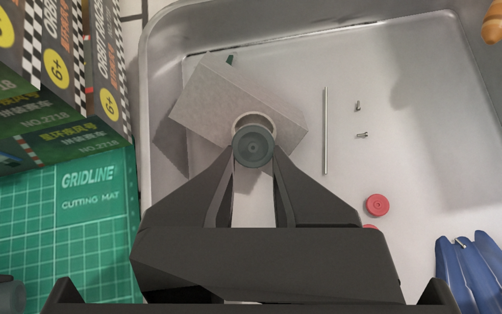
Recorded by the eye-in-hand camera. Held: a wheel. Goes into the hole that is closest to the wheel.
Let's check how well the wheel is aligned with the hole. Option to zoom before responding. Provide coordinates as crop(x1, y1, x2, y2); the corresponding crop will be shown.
crop(210, 100, 310, 200)
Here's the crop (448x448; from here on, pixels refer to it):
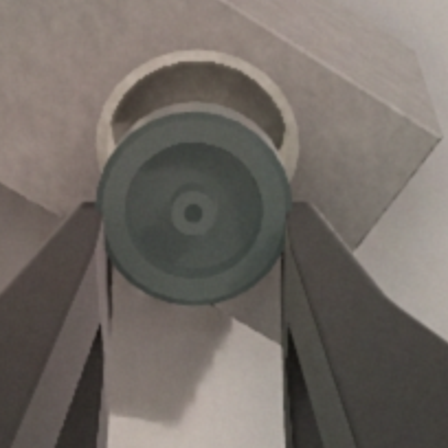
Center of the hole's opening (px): (197, 146)
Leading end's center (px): (195, 194)
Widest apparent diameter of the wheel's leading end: 187 px
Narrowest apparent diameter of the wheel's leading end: 182 px
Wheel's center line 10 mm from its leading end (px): (193, 209)
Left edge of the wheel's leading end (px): (102, 190)
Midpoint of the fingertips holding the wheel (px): (195, 244)
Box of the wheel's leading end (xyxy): [102, 100, 288, 285]
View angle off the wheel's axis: 10°
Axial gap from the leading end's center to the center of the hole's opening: 14.2 mm
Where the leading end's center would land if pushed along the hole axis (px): (197, 146)
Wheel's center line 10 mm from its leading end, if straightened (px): (193, 232)
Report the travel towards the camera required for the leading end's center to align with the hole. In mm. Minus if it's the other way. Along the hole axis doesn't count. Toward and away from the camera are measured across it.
0.0
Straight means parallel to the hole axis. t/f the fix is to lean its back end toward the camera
false
